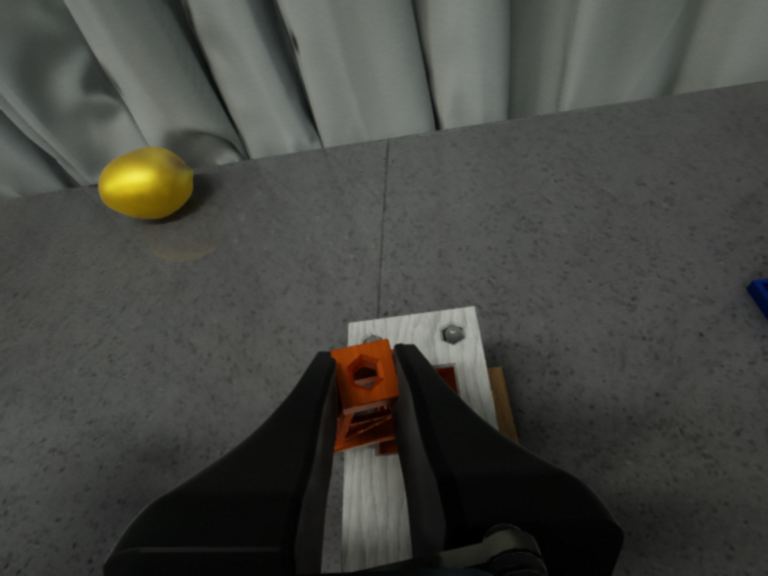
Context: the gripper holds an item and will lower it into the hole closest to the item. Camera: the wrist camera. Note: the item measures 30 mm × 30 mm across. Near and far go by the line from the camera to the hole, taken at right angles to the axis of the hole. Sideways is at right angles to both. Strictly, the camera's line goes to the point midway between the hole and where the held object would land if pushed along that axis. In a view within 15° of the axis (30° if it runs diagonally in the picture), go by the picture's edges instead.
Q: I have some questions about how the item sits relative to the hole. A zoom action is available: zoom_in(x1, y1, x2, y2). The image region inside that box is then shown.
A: zoom_in(190, 140, 550, 500)
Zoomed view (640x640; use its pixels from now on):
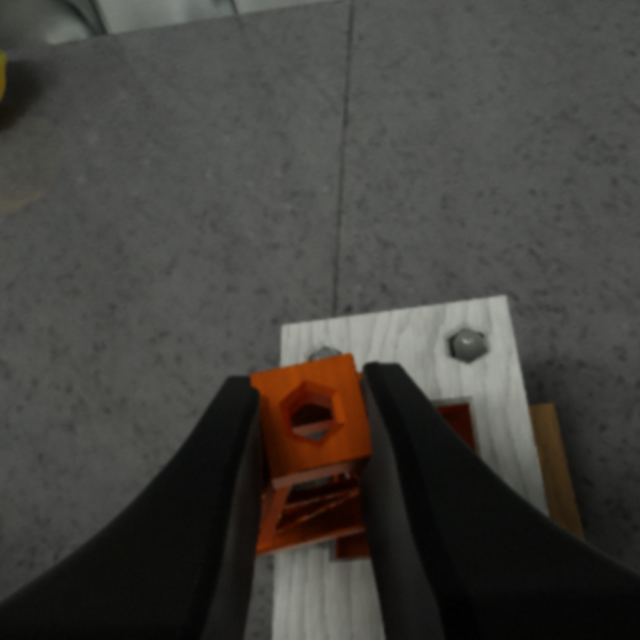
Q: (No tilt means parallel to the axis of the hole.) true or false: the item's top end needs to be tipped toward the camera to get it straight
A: false
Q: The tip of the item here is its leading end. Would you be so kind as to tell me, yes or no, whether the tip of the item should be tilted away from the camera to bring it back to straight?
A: No
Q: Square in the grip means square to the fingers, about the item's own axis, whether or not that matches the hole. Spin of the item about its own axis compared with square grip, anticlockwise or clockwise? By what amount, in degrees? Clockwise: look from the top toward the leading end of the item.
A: 11° anticlockwise
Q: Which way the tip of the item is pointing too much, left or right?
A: It points too much to the left.
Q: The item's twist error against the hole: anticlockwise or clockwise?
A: The twist error is anticlockwise.
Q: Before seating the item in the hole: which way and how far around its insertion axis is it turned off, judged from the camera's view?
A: counterclockwise 11°
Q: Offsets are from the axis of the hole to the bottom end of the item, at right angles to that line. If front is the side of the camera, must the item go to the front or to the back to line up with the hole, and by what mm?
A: To the front, 8 mm.
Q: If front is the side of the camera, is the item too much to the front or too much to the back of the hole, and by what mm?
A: Too much to the back, 8 mm.
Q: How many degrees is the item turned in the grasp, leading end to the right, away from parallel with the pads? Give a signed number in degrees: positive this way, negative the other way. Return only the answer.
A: 0
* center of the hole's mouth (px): [404, 475]
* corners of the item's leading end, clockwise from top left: [227, 411], [363, 382], [399, 522], [252, 559]
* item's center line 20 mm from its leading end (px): [311, 443]
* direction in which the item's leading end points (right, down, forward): [-0.05, 0.45, 0.89]
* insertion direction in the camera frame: [0.20, 0.59, 0.78]
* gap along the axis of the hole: 8 mm
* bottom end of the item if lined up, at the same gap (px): [398, 460]
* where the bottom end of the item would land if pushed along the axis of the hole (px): [320, 480]
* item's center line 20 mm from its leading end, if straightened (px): [285, 425]
